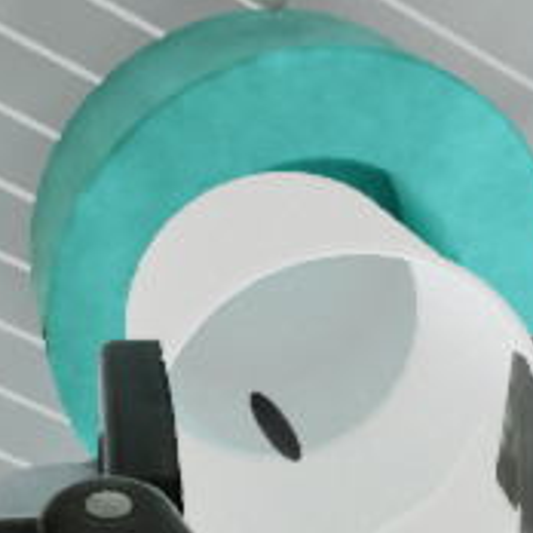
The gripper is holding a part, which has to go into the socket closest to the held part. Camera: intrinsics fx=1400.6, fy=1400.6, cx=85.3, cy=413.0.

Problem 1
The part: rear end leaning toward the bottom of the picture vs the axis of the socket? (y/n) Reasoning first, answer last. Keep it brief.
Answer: Leading end at [274, 321]
30 mm back along its center line: [312, 389]
If it were straight, that would be at [329, 404]
The difference has a component of 14.4 px toward the top of the picture
At about 7.28 px/mm, that's 14.4 / 7.28 = 2.0 mm
Its rear end leans asin(2.0 / 30) = 4° that way, so its leading end points toward the bottom of the picture
=> No
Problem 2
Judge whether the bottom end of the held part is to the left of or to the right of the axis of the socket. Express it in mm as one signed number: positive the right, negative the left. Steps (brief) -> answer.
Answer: Leading end at [274, 321], socket at [310, 314]
Gap along the axis ≈ 3.3 mm
Pushed straight in, it lands at [269, 313]
Its miss has a component of 40.4 px to the left
Scale that way ≈ 6.61 px/mm
Offset = 40.4 / 6.61 = 6.1 mm
=> -6.1
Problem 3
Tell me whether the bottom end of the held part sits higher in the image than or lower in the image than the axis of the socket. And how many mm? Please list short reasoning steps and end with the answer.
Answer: Leading end at [274, 321], socket at [310, 314]
Gap along the axis ≈ 3.3 mm
Pushed straight in, it lands at [269, 313]
Its miss has a component of 2.6 px toward the top of the picture
Scale that way ≈ 6.36 px/mm
Offset = 2.6 / 6.36 = 0.4 mm
=> Higher, 0.4 mm
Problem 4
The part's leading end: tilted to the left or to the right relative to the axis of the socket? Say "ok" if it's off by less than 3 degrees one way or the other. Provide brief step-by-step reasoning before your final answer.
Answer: Leading end at [274, 321]
30 mm back along its center line: [312, 389]
If it were straight, that would be at [329, 404]
The difference has a component of 17.0 px to the left
At about 7.76 px/mm, that's 17.0 / 7.76 = 2.2 mm
Its rear end leans asin(2.2 / 30) = 4° that way, so its leading end points to the right
=> Right
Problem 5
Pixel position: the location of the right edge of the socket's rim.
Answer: [464, 308]
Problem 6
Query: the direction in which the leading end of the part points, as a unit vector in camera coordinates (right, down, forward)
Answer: [-0.03, -0.35, 0.94]
